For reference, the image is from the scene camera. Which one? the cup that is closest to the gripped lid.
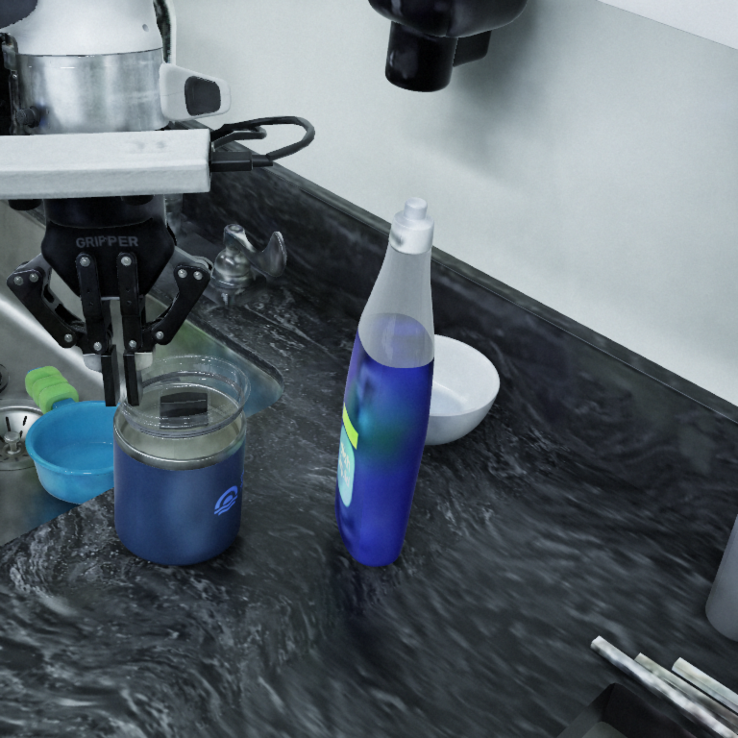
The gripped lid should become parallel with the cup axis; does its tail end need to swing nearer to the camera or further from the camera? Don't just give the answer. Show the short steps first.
Bottom at [184, 408]
10 mm back along its center line: [183, 396]
If it were straight, that would be at [185, 396]
The difference has a component of 0.8 px further from the camera
At about 0.89 px/mm, that's 0.8 / 0.89 = 0.9 mm
Its tail end leans asin(0.9 / 10) = 5° that way, so its bottom points nearer to the camera
Answer: nearer
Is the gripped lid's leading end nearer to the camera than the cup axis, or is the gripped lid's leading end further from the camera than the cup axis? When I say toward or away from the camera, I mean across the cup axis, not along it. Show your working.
Bottom at [184, 408], cup at [180, 419]
Gap along the axis ≈ 6.8 mm
Pushed straight in, it lands at [184, 416]
Its miss has a component of 2.7 px further from the camera
Scale that way ≈ 0.9 px/mm
Offset = 2.7 / 0.9 = 3.0 mm
Answer: further
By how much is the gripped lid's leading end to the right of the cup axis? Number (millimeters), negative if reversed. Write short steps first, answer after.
Bottom at [184, 408], cup at [180, 419]
Gap along the axis ≈ 6.8 mm
Pushed straight in, it lands at [184, 416]
Its miss has a component of 4.1 px to the right
Scale that way ≈ 1.49 px/mm
Offset = 4.1 / 1.49 = 2.8 mm
Answer: 2.8
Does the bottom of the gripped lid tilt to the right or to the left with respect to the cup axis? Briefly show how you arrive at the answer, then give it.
Bottom at [184, 408]
10 mm back along its center line: [183, 396]
If it were straight, that would be at [185, 396]
The difference has a component of 1.5 px to the left
At about 1.5 px/mm, that's 1.5 / 1.5 = 1.0 mm
Its tail end leans asin(1.0 / 10) = 6° that way, so its bottom points to the right
Answer: right
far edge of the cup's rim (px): [181, 382]
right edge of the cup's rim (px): [242, 420]
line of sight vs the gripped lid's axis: 58°
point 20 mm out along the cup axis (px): [181, 395]
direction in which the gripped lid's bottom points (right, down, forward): [0.00, 0.86, 0.50]
